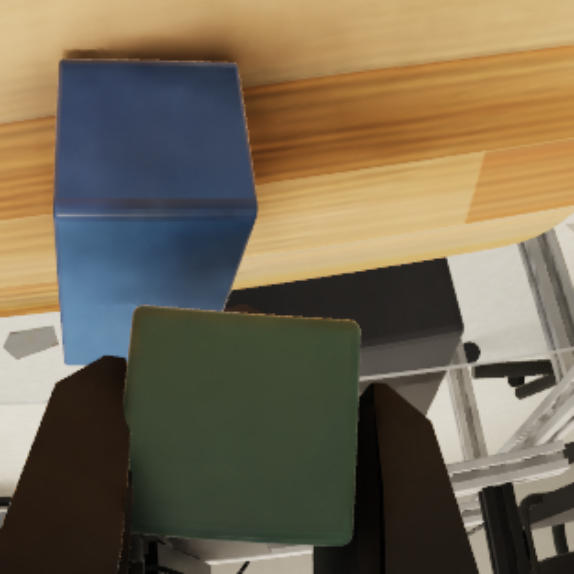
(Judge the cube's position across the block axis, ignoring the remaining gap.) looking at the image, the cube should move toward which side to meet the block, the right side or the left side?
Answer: the left side
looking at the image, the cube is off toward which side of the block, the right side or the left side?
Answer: the right side
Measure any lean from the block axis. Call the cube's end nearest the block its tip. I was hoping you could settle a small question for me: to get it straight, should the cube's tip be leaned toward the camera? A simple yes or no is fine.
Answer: No
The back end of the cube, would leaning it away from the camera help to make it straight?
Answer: No
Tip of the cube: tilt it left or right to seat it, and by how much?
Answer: Left by 9.4°
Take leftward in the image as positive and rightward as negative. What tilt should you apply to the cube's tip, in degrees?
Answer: 9.4°
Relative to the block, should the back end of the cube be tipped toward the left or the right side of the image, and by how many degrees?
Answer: Toward the right side, 9.4 degrees
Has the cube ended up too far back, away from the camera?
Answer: No
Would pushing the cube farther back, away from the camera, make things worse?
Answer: No
